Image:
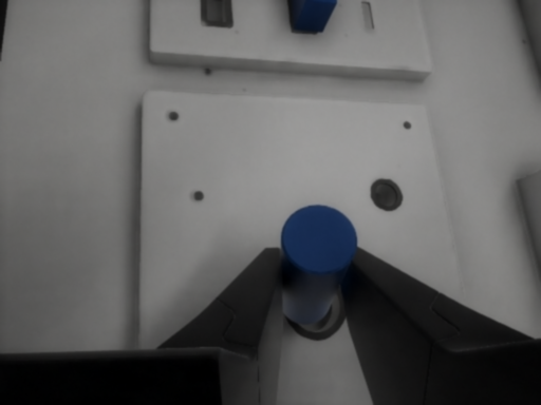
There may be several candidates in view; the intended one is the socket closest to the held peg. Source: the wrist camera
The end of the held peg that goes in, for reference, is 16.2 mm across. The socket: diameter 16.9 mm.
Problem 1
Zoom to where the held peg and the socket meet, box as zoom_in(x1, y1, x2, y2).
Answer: zoom_in(220, 160, 460, 400)
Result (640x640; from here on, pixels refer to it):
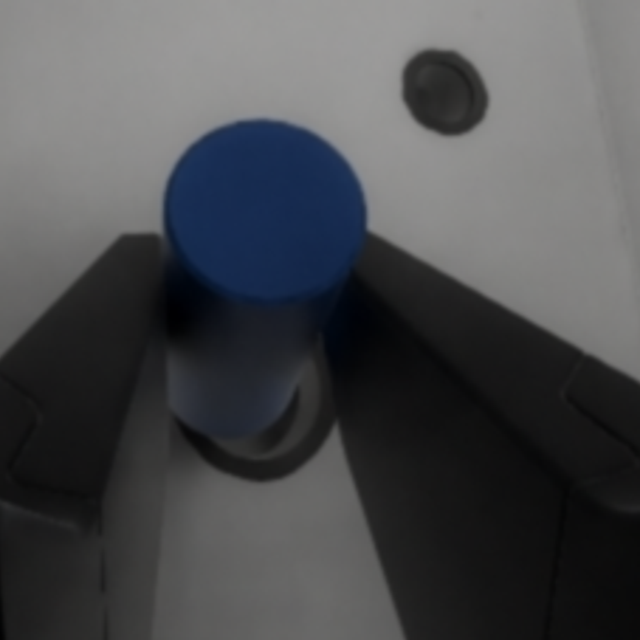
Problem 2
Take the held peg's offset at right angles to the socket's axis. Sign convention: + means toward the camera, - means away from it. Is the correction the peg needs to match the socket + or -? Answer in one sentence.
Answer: The correction is -.
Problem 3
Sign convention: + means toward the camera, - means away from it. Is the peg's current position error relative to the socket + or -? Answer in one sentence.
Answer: The error is +.
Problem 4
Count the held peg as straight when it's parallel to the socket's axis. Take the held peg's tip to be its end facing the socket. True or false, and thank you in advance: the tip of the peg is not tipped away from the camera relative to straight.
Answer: False
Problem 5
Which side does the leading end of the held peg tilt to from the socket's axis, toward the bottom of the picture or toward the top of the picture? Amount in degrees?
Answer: down, 13°
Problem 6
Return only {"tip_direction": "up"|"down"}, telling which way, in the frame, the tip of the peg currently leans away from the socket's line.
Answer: {"tip_direction": "down"}
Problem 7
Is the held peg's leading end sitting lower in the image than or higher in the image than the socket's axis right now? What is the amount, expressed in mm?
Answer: higher, 2.6 mm
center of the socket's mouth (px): [256, 386]
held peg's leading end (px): [226, 370]
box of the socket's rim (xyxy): [188, 316, 321, 459]
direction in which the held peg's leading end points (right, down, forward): [0.01, 0.47, 0.88]
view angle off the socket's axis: 19°
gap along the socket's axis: 4.2 mm
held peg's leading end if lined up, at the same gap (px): [267, 384]
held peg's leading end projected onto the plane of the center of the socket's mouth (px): [216, 373]
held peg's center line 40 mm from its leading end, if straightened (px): [363, 336]
